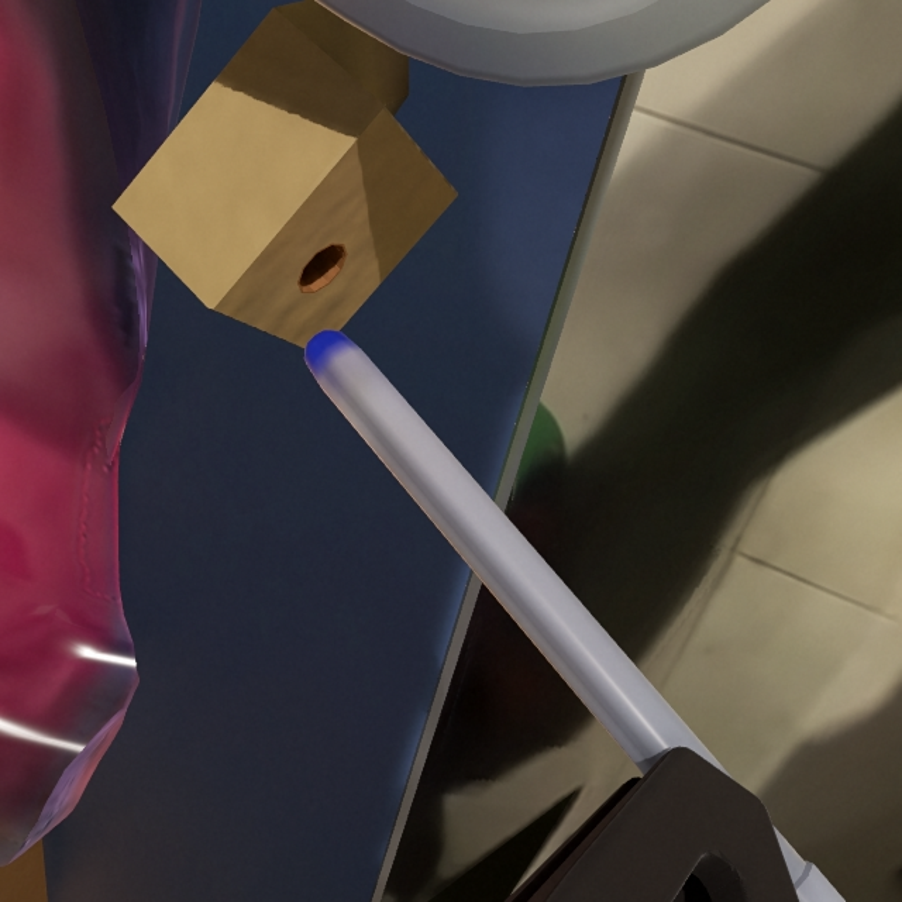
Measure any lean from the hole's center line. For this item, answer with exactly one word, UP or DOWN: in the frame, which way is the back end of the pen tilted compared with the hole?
DOWN
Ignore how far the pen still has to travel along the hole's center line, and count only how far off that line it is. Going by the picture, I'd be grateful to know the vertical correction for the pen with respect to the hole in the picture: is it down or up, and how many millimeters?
Up, 9 mm
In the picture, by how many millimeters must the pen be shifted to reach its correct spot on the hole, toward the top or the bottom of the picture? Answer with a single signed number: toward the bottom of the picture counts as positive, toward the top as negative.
-9 mm
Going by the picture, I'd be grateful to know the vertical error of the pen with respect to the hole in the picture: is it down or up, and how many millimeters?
Down, 9 mm
